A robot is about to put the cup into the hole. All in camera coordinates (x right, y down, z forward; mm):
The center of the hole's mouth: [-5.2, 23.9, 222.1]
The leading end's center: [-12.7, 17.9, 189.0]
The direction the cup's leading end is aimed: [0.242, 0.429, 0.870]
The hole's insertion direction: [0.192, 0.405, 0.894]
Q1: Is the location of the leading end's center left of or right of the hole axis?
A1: left
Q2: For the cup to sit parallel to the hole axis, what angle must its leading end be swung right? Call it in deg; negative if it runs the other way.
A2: -3
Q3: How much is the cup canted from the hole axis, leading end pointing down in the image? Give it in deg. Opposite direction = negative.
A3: 2
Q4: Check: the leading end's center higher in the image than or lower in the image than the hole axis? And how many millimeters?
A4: 8.2 mm lower
